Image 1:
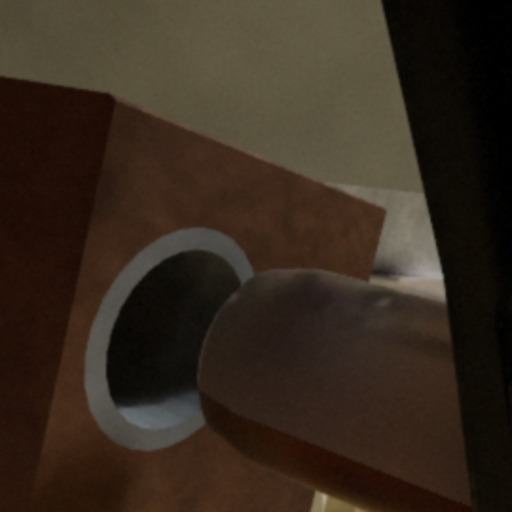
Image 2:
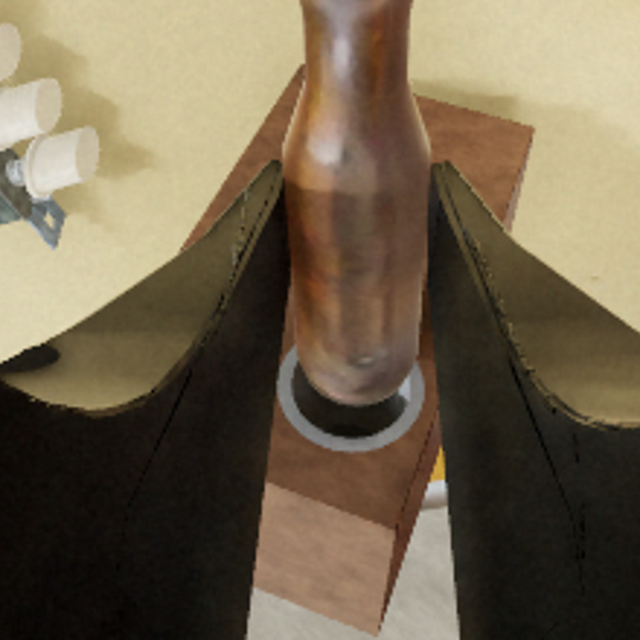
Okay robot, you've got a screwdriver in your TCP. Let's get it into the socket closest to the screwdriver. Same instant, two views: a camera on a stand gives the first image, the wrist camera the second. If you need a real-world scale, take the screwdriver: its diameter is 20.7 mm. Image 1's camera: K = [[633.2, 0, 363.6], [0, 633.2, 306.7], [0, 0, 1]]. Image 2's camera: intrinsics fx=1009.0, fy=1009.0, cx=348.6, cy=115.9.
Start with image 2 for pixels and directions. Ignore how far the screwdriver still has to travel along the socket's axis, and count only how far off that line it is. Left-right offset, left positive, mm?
-0.7 mm
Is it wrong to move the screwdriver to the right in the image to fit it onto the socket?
Yes
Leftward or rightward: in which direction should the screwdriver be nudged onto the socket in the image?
Leftward
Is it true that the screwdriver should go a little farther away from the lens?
Yes
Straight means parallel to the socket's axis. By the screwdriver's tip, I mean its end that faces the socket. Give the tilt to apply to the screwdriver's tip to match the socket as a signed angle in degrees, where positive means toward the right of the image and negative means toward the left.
-3°
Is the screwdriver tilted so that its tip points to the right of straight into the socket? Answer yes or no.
yes
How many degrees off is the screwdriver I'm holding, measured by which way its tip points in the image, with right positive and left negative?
3°
